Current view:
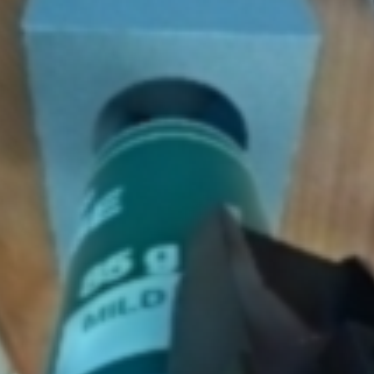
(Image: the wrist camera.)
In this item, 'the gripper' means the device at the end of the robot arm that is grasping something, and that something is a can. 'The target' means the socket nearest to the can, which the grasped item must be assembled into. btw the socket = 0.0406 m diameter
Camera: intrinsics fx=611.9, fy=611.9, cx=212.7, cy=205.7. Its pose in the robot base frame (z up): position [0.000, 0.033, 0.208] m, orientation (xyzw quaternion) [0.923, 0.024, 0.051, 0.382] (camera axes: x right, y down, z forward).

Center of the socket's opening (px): [170, 144]
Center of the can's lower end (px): [172, 198]
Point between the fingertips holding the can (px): [185, 371]
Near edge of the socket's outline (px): [167, 77]
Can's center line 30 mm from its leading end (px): [175, 275]
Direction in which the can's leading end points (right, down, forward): [-0.08, -0.50, 0.86]
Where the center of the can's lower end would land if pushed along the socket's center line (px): [169, 137]
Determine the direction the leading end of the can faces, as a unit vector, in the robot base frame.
[0.02, -0.26, -0.97]
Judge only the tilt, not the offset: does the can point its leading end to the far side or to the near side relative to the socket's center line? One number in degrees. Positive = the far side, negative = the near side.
15
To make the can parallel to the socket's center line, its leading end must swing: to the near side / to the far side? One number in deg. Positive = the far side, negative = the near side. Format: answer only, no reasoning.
-15
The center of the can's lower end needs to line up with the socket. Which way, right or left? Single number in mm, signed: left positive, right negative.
-0.2
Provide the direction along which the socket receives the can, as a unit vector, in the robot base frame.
[0.00, 0.00, -1.00]
